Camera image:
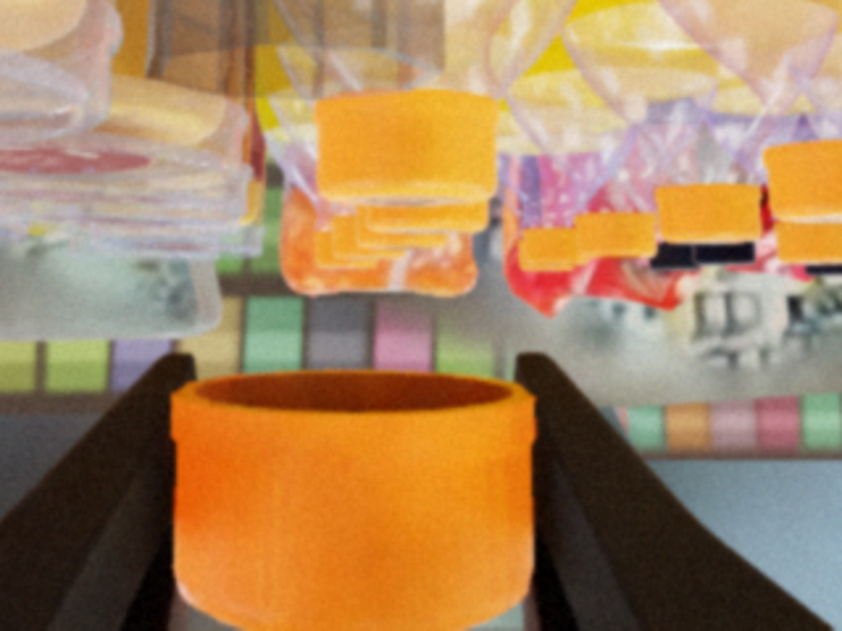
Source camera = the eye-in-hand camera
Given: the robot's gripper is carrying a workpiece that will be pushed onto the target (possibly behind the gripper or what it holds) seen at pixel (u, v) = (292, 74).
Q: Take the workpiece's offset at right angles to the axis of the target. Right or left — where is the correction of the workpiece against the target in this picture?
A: Left
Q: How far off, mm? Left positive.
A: -5.6 mm
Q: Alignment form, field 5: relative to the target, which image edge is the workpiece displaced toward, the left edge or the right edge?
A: Right edge
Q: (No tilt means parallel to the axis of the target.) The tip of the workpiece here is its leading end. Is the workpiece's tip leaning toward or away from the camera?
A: It's leaning toward the camera.
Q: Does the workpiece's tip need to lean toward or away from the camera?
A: It needs to lean away from the camera.
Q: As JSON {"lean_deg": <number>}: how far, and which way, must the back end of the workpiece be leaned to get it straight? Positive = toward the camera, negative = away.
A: {"lean_deg": 3}
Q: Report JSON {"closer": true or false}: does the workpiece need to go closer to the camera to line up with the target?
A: {"closer": true}
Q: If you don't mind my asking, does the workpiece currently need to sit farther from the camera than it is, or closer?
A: closer
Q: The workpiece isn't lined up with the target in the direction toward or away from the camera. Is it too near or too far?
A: Too far
